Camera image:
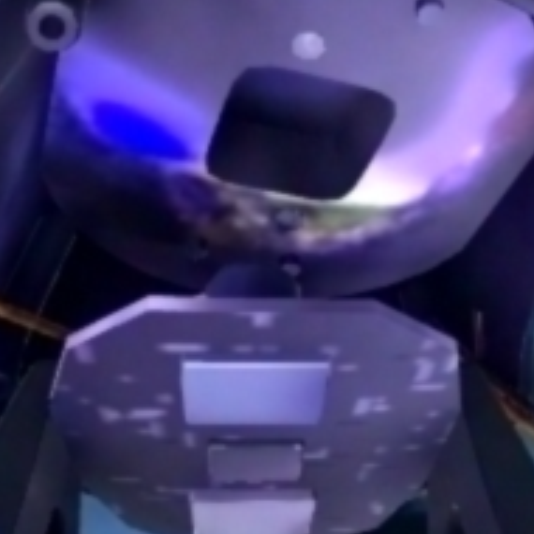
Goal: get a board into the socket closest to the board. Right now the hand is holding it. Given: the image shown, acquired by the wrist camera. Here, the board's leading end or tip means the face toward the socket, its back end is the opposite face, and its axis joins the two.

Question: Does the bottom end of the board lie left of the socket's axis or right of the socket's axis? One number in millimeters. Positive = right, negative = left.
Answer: -6.2

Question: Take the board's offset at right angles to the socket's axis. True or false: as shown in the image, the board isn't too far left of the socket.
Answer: False

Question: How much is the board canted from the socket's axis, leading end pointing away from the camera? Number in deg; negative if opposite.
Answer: -1
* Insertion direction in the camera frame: [0.00, -0.74, 0.67]
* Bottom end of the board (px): (252, 283)
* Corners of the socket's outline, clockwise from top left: (240, 57), (408, 97), (345, 206), (196, 177)
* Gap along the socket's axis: 13.0 mm
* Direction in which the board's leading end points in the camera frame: [-0.01, -0.75, 0.66]
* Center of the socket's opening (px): (298, 138)

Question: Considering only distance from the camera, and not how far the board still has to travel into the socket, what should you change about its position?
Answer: Move it closer to the camera

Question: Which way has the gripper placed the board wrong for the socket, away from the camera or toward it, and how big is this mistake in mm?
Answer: Away from the camera, 12.6 mm.
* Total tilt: 1°
